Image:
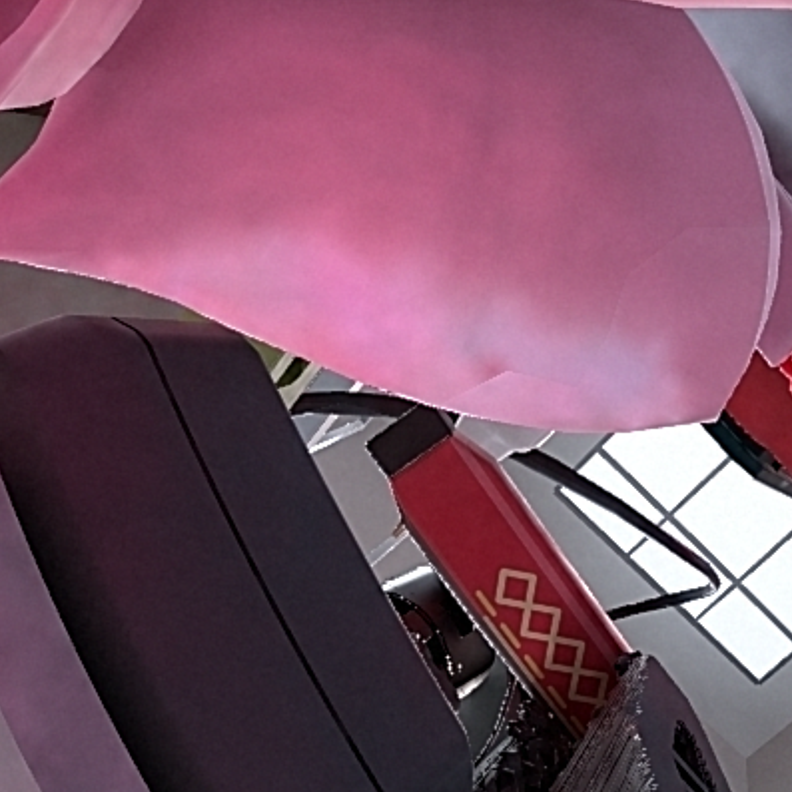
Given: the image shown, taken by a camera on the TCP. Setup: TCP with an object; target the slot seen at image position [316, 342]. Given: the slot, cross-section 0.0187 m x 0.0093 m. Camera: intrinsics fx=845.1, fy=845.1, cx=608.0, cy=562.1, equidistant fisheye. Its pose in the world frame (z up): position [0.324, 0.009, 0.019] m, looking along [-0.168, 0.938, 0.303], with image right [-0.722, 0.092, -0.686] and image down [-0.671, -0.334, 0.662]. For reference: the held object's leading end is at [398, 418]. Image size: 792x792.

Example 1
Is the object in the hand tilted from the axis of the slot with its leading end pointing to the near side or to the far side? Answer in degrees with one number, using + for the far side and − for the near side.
-7
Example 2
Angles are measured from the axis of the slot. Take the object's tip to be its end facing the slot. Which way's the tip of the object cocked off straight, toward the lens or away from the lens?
Toward
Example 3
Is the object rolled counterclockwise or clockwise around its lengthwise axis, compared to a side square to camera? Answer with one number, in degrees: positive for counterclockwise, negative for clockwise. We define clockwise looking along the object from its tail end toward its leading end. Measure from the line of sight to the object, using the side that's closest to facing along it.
12
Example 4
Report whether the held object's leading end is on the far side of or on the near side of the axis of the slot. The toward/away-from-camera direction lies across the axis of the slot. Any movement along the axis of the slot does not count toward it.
far side
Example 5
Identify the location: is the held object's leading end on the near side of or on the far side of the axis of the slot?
far side
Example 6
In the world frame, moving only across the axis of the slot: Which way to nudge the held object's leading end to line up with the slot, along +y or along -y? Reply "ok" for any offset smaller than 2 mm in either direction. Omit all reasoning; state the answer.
-y
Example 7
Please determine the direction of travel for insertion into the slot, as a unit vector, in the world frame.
[1.00, 0.00, 0.00]
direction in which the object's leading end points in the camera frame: [-0.55, -0.79, -0.27]
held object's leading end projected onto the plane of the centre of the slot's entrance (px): [329, 355]
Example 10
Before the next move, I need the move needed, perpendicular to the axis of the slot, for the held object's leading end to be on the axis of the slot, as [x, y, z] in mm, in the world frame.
[0.0, -11.5, -4.3]
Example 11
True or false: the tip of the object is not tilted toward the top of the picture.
False
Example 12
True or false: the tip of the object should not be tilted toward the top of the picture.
True
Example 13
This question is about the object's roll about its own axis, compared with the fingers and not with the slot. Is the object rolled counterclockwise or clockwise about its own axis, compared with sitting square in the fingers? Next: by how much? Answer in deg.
15° clockwise
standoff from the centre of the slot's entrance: 16.0 mm
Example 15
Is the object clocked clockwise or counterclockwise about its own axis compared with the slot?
clockwise
